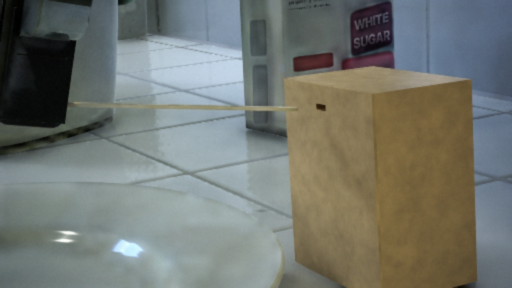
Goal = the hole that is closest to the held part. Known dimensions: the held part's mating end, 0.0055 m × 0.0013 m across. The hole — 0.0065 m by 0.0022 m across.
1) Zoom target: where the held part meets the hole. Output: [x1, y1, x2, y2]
[190, 30, 350, 190]
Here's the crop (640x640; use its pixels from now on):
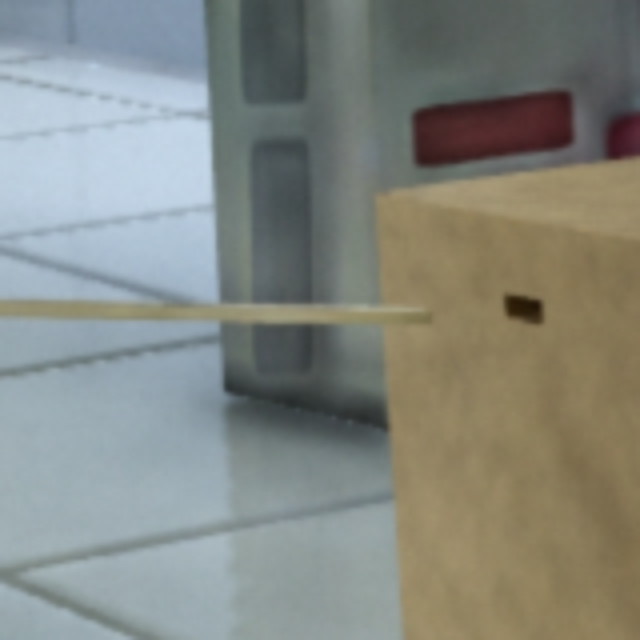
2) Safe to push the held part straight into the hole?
No. Swing the held part's rear end 8° toward the bottom of the picture and 9° to the far side, pivoting on its leading end. Move the held part 1 mm toward the bottom of the picture and 9 mm to the near side. Then slide it straight in.
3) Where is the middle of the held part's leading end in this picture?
[418, 316]
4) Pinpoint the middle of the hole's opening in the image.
[523, 309]
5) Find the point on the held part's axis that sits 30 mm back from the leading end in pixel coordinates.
[137, 310]
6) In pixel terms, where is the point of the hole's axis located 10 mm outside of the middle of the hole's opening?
[425, 324]
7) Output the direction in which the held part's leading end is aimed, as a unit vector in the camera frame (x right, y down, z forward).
[0.82, 0.00, 0.57]
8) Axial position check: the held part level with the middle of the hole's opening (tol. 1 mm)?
no
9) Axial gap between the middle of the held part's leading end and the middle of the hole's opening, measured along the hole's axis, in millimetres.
6 mm
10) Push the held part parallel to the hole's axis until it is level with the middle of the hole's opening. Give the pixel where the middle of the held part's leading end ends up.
[475, 307]
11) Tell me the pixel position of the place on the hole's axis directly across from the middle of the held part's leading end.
[466, 318]
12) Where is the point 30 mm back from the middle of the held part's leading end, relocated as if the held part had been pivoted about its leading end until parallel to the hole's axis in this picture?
[115, 361]
